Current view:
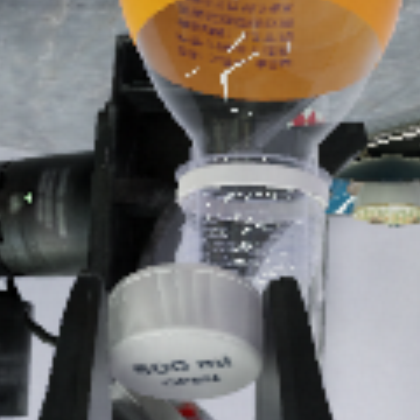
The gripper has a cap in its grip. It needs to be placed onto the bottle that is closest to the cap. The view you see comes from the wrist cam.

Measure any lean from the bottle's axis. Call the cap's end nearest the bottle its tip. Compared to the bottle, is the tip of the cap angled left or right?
Left.
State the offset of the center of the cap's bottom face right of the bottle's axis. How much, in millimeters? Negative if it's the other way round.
-12.3
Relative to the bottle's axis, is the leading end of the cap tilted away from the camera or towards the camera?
Away
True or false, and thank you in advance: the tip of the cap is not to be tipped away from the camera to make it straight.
True
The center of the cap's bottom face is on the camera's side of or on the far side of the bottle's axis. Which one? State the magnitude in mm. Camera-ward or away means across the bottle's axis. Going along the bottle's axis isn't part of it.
Unclear from this view: probably between 13.0 mm to the camera's side and 6.0 mm to the far side. A closer look or another angle would help.
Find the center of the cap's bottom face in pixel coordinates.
[185, 307]
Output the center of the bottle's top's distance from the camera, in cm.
13.1 cm
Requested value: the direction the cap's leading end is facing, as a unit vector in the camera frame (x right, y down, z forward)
[-0.02, -0.86, 0.52]
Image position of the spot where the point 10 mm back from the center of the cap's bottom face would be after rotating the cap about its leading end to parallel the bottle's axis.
[183, 358]
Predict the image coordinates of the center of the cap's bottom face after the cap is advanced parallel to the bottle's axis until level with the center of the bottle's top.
[187, 271]
